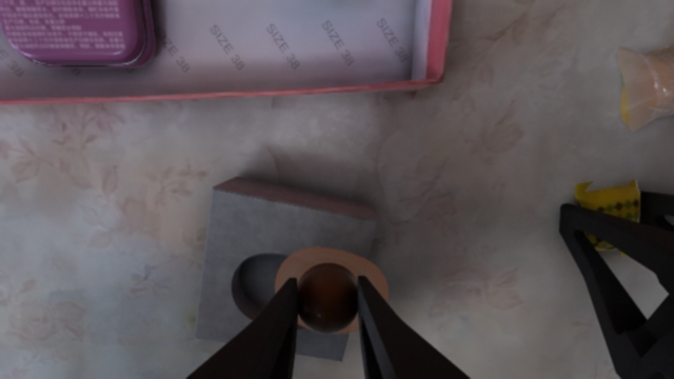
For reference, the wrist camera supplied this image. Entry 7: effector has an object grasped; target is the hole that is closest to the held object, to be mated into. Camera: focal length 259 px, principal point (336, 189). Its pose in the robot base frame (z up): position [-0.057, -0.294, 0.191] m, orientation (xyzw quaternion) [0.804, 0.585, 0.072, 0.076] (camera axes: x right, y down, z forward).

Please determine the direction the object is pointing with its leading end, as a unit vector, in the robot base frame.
[0.08, -0.02, -1.00]
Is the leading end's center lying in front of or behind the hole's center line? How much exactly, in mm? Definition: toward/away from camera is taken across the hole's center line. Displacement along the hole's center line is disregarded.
In front, 11.0 mm
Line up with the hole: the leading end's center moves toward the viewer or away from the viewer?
Away
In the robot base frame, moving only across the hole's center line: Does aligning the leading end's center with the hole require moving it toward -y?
Yes
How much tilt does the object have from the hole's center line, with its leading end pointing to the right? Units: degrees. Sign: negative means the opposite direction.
1
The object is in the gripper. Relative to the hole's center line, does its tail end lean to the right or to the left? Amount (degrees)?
Left, 1 degree
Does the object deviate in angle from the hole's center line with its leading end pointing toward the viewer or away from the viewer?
Away
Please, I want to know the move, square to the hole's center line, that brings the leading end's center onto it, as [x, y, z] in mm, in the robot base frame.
[0.4, -23.9, 0.0]
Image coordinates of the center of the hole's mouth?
(284, 291)
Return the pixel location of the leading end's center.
(332, 289)
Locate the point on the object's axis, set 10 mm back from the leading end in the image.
(332, 301)
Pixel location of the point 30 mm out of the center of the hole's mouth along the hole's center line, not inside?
(270, 339)
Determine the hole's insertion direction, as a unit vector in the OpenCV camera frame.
[-0.03, -0.21, 0.98]
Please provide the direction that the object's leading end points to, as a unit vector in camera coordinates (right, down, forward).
[-0.02, -0.13, 0.99]
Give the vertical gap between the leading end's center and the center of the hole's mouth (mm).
10.4 mm
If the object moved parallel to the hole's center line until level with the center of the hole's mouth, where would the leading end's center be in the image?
(331, 276)
